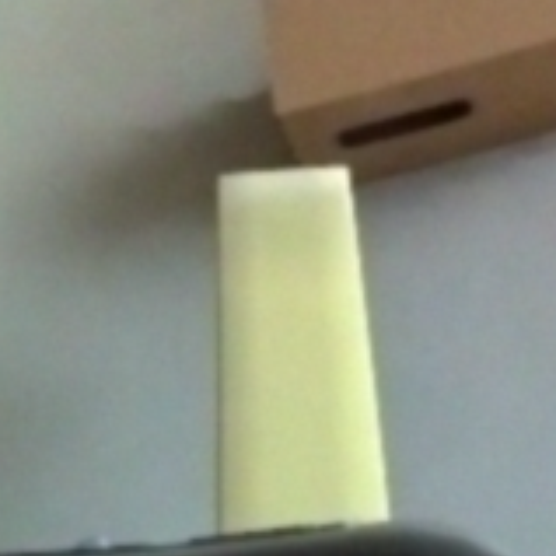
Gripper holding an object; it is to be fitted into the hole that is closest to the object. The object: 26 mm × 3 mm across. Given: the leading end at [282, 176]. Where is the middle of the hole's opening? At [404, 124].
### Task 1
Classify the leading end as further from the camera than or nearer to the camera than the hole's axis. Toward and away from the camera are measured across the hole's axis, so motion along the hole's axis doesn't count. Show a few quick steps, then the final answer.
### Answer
Leading end at [282, 176], hole at [404, 124]
Gap along the axis ≈ 19.2 mm
Pushed straight in, it lands at [273, 103]
Its miss has a component of 44.6 px nearer to the camera
Scale that way ≈ 2.89 px/mm
Offset = 44.6 / 2.89 = 15.4 mm
So: nearer

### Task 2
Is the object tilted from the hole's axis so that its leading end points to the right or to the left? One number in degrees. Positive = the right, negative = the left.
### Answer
1

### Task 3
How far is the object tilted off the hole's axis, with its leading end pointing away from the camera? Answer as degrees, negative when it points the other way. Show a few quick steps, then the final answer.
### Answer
Leading end at [282, 176]
50 mm back along its center line: [294, 370]
If it were straight, that would be at [308, 400]
The difference has a component of 26.1 px nearer to the camera
At about 2.52 px/mm, that's 26.1 / 2.52 = 10.4 mm
Its back end leans asin(10.4 / 50) = 12° that way, so its leading end points further from the camera
So: 12

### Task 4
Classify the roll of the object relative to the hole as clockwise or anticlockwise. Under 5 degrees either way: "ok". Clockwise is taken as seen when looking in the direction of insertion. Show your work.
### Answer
Across its leading end, its midline runs from [216, 180] to [347, 171]
Matched to the hole, that would run from [219, 190] to [345, 160]
So it's rolled about 13° clockwise
So: clockwise
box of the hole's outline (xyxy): [334, 96, 474, 150]
